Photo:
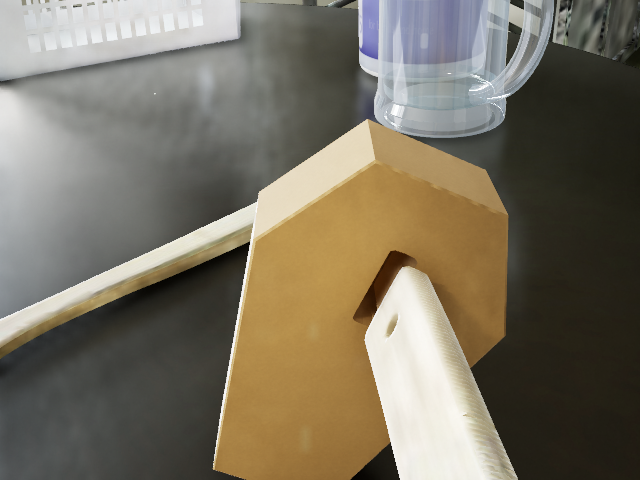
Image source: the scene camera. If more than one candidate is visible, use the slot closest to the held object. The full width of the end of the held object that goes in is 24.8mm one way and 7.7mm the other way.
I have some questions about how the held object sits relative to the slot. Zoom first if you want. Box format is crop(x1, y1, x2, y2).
crop(240, 140, 580, 480)
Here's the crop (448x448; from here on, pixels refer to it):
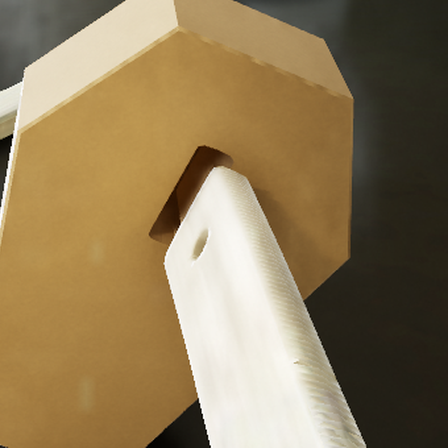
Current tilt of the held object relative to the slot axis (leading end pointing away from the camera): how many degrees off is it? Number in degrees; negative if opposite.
10.6
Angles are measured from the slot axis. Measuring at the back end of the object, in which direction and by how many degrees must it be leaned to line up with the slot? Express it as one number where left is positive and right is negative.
+2.8°
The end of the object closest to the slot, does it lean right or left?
It leans left.
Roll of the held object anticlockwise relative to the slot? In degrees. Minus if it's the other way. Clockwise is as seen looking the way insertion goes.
-1.5
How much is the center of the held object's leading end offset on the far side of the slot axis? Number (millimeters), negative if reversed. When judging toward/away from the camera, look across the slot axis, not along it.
0
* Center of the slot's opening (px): x=190, y=198
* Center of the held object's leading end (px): x=203, y=216
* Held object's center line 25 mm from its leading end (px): x=219, y=271
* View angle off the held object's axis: 24.0 degrees
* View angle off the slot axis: 33.3 degrees
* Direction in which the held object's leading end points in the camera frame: [-0.03, -0.31, 0.95]
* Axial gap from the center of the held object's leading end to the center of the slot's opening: 8 mm
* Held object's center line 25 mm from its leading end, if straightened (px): x=216, y=293
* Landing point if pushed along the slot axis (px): x=199, y=194
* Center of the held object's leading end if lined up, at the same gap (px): x=193, y=219
